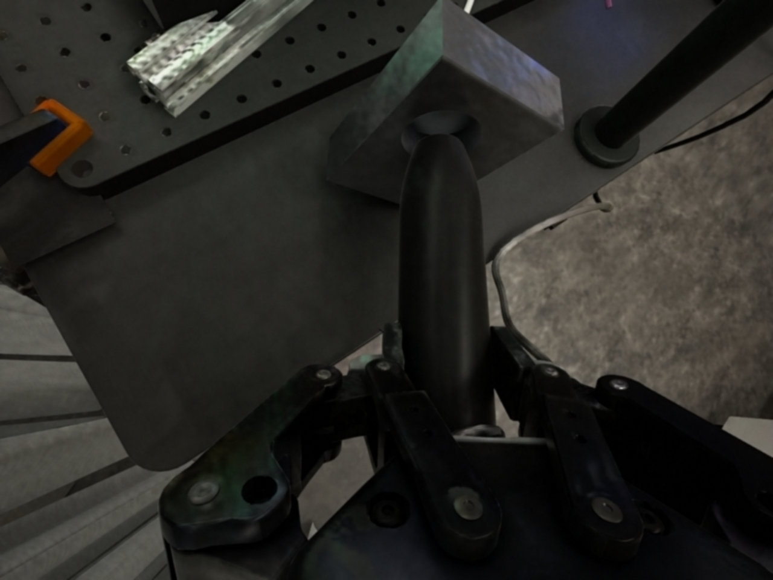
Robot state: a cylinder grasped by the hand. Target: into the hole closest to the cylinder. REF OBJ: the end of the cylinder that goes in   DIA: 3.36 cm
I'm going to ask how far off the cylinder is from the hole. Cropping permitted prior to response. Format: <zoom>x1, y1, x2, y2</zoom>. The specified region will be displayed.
<zoom>270, 0, 670, 400</zoom>
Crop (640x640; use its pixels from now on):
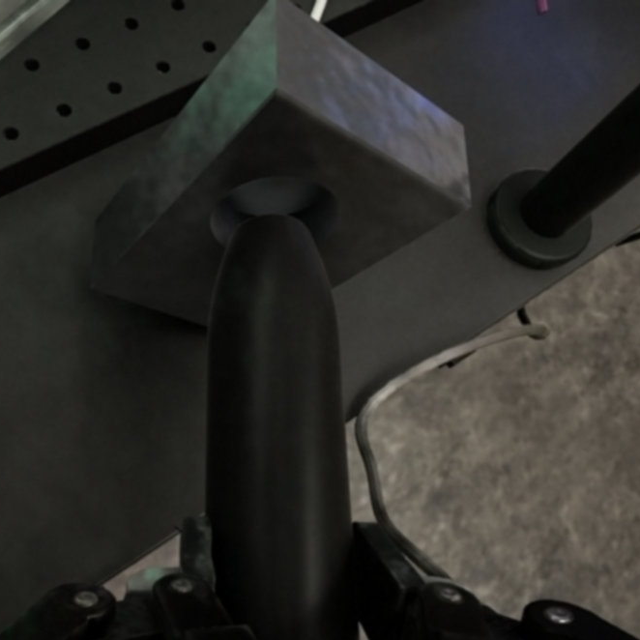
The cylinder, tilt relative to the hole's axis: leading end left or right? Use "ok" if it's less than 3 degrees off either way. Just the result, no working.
ok
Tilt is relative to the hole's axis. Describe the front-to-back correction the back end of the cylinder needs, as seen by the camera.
Leaning away from the camera
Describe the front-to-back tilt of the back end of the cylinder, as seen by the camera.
Leaning toward the camera
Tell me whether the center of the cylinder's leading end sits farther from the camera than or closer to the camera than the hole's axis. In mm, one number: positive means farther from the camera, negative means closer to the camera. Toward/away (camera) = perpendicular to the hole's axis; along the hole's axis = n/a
+6.5
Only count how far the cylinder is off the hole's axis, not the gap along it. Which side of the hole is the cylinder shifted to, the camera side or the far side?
The far side, 6.5 mm.
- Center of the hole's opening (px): (274, 221)
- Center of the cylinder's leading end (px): (269, 237)
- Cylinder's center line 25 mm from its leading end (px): (270, 306)
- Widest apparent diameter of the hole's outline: 131 px
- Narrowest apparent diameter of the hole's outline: 81 px
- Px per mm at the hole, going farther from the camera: 2.1
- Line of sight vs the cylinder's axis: 52 degrees
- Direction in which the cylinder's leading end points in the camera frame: [0.02, -0.95, 0.30]
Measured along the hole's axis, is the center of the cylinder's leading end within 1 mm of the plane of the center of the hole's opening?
Yes
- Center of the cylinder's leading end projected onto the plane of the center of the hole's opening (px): (269, 235)
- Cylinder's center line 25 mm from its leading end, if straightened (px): (269, 309)
